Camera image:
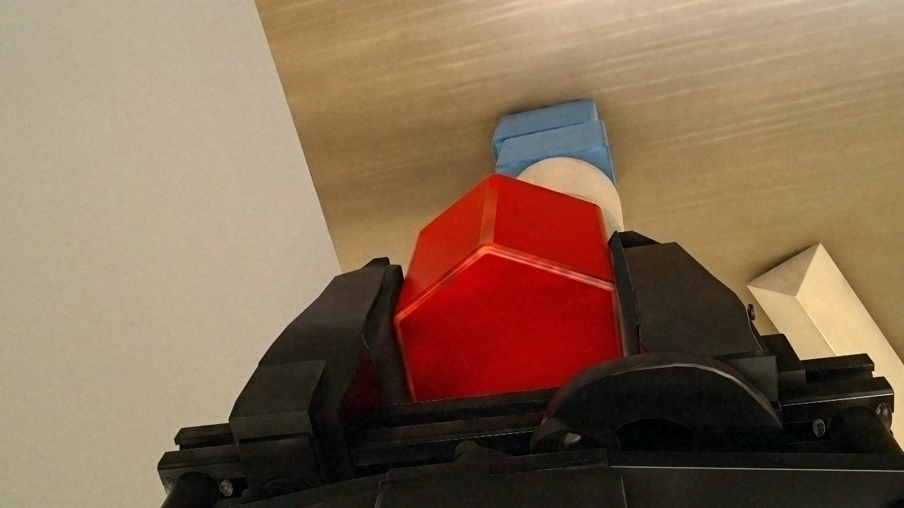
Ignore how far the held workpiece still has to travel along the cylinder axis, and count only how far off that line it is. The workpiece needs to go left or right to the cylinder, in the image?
Right
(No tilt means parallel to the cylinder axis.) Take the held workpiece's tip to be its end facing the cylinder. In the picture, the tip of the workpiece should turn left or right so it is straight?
right
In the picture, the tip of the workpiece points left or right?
left
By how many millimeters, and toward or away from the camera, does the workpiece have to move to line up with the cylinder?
1.1 mm away from the camera.
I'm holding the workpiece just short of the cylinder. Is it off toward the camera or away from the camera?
It's off toward the camera.
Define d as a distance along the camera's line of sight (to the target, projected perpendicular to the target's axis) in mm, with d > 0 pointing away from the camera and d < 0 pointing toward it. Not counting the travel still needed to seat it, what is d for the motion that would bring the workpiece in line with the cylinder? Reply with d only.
1.1
